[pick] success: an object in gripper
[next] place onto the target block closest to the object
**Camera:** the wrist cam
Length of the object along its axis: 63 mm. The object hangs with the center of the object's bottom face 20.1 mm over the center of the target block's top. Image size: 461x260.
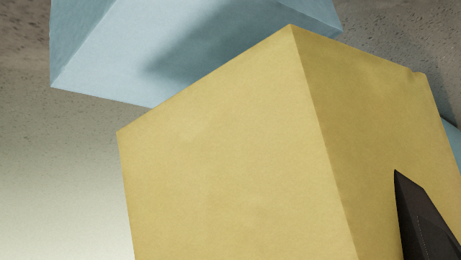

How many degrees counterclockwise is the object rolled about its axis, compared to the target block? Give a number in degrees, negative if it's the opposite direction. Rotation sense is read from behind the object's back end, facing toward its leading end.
-2

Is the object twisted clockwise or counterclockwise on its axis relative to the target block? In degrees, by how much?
Clockwise, 2°

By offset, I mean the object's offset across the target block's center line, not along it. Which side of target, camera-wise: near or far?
Near.

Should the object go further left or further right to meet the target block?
left

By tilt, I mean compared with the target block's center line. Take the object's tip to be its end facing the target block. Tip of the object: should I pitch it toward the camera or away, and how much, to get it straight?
Away, 8°

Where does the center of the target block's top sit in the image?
[198, 59]

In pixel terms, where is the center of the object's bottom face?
[273, 101]

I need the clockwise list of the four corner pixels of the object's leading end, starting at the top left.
[115, 131], [288, 19], [425, 73], [265, 144]

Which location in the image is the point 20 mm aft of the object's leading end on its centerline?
[290, 174]

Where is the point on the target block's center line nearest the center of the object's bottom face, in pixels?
[210, 119]

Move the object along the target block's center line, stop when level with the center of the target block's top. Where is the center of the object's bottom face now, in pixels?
[257, 41]
